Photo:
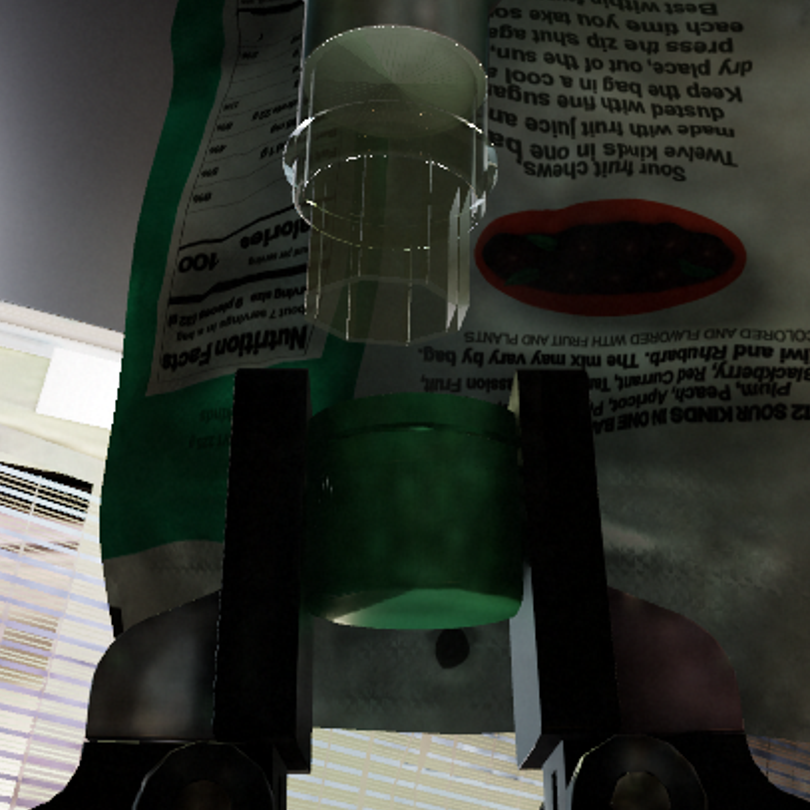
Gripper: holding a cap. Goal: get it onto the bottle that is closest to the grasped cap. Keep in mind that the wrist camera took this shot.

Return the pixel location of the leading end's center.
(416, 432)
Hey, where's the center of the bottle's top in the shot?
(385, 312)
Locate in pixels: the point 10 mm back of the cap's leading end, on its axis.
(416, 520)
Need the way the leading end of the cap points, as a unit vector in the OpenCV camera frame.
[0.00, -0.94, 0.35]
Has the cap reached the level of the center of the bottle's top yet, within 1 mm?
No
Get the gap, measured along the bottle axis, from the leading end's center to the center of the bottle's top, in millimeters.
16.8 mm
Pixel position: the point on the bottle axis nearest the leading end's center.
(379, 446)
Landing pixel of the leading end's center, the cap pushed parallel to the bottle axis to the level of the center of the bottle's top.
(420, 294)
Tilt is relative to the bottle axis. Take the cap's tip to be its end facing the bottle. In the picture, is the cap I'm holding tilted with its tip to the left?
Yes
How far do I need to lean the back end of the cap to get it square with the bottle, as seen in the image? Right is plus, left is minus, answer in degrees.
-2°
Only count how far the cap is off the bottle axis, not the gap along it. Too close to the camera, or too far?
Too close.
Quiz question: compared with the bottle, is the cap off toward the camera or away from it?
Toward it
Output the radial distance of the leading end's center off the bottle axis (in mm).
6.6 mm
